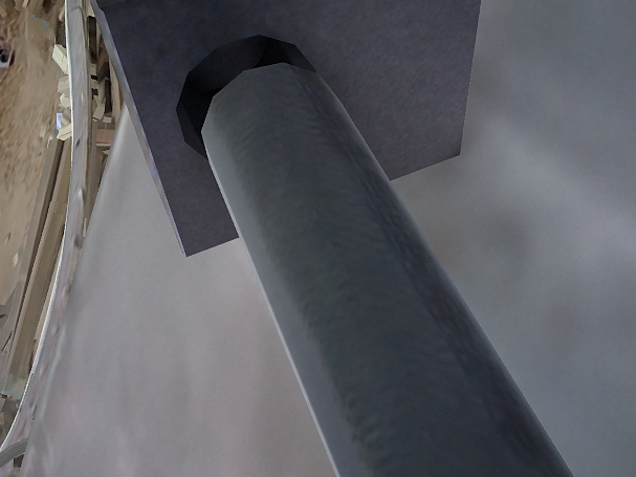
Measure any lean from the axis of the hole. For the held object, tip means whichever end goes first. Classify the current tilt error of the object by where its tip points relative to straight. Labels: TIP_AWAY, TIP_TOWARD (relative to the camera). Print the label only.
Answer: TIP_AWAY

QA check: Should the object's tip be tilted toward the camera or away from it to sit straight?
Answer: The tip should be tilted 5° toward the camera.

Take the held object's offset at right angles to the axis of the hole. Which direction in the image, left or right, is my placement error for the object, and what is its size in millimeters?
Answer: Right, 1.9 mm

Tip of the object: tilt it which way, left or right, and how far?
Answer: 2° to the left
